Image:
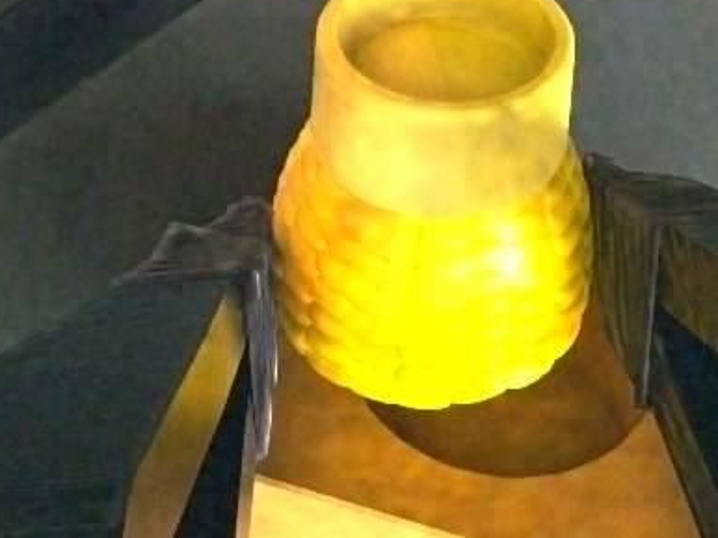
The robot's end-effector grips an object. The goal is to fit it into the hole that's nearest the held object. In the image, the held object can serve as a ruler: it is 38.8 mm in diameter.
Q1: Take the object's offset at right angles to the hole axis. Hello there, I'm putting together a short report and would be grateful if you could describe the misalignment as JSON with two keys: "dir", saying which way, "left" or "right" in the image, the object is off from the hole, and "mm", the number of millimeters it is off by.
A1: {"dir": "left", "mm": 10.3}

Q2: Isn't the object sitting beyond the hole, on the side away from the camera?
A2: No
